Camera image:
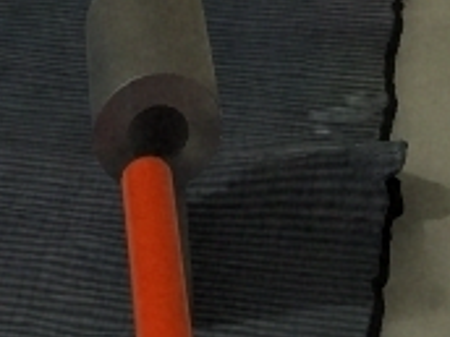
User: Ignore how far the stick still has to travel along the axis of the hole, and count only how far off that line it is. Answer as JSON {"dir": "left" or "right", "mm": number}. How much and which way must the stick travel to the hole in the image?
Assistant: {"dir": "right", "mm": 2.6}

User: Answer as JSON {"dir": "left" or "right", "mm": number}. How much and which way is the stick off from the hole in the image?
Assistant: {"dir": "left", "mm": 2.6}

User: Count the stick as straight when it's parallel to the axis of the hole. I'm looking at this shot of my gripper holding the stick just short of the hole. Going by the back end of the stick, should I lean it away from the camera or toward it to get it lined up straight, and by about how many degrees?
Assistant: Toward the camera, 4°

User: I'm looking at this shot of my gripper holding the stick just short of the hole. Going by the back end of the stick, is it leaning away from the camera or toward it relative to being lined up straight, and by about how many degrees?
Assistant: Away from the camera, 4°

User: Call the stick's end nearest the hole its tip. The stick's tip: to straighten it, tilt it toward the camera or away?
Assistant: Away, by 4°.
